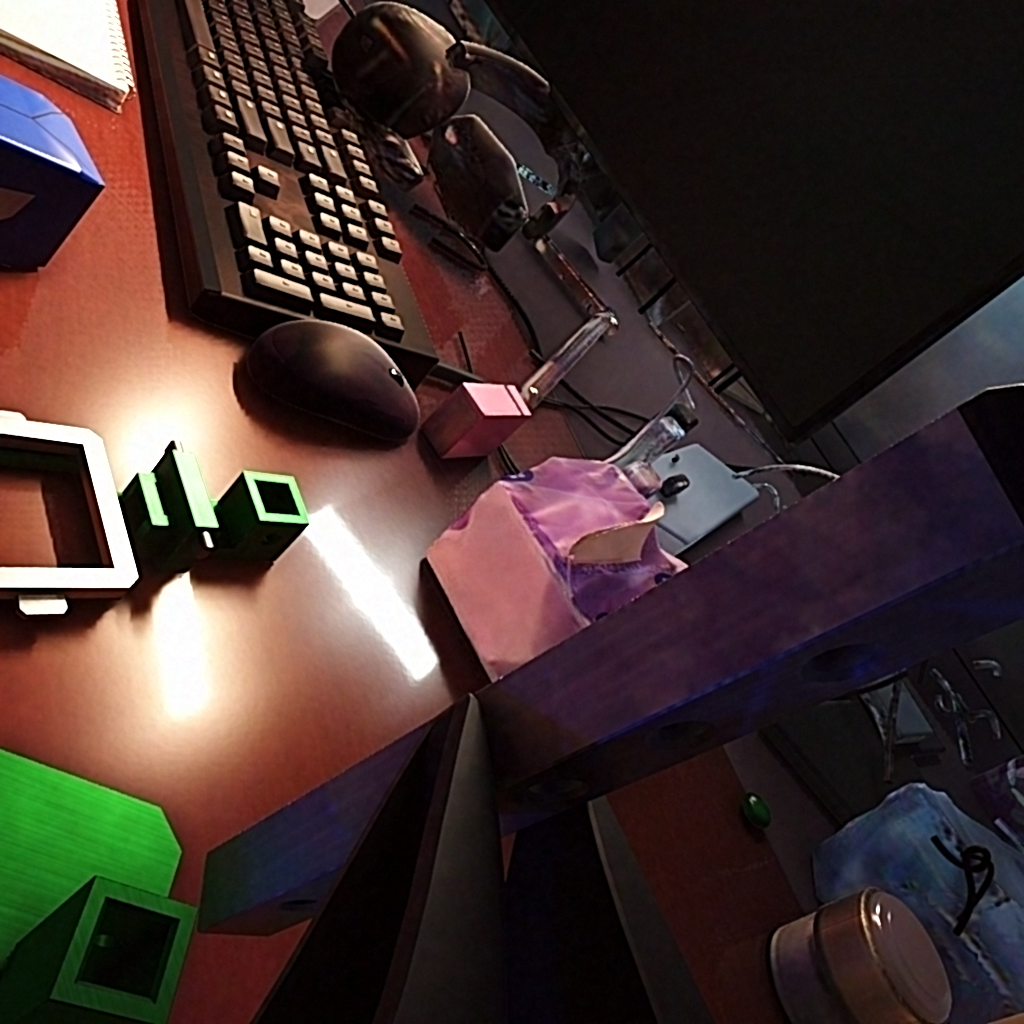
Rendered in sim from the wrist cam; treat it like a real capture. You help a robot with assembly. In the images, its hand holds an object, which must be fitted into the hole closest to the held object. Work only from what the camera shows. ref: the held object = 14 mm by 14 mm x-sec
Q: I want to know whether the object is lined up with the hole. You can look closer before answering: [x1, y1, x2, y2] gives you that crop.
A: [20, 634, 410, 1024]
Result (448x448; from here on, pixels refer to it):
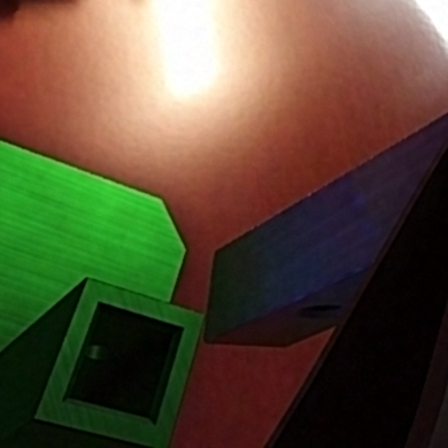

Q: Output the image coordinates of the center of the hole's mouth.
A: (126, 362)

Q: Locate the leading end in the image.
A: (242, 302)

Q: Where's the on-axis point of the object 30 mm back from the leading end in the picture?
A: (336, 255)

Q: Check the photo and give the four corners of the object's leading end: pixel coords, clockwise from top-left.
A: (209, 257), (282, 264), (275, 347), (199, 344)

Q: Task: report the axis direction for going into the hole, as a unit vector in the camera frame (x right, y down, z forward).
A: [-0.66, 0.57, 0.49]

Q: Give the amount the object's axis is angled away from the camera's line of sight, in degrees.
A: 27 degrees

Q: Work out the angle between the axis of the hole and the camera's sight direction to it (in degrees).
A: 26 degrees

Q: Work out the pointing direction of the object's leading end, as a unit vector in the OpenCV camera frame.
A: [-0.65, 0.50, 0.57]

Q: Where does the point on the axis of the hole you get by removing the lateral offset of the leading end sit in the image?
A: (214, 298)

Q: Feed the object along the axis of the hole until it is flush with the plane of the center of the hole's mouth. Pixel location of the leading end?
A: (153, 365)

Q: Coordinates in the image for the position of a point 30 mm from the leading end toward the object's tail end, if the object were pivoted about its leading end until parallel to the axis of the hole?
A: (341, 233)

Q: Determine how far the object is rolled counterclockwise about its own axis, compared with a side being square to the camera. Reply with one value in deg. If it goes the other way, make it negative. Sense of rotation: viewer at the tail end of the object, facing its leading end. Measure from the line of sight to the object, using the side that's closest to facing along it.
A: -28

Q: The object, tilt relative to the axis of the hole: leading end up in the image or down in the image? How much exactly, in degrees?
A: up, 7 degrees

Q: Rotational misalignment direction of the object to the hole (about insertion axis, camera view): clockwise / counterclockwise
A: counterclockwise
